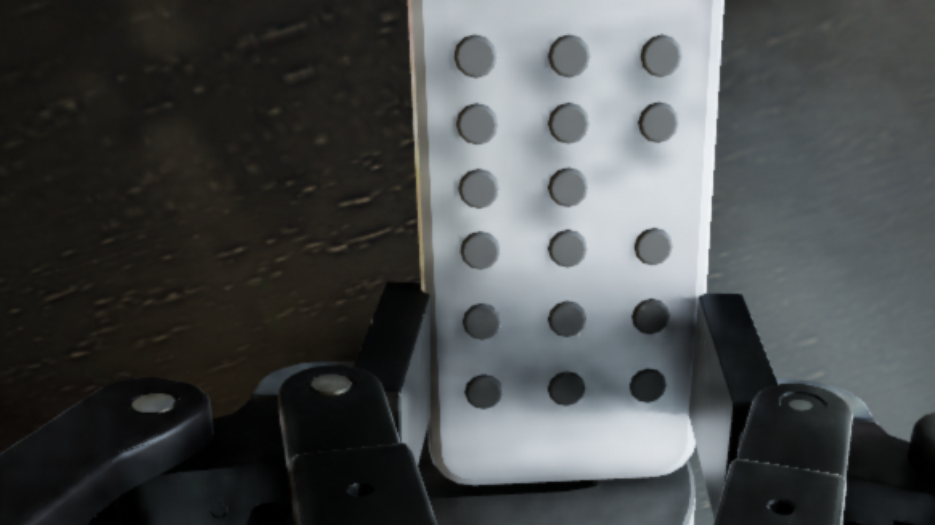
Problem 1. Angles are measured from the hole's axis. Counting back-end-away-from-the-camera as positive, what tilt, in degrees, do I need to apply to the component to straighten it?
-4.0 degrees

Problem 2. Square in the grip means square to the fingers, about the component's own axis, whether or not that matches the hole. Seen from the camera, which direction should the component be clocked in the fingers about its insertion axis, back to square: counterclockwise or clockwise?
clockwise

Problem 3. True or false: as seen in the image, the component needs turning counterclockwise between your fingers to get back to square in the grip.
False

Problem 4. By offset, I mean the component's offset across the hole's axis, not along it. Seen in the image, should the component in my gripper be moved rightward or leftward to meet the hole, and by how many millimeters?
Leftward, 16 mm
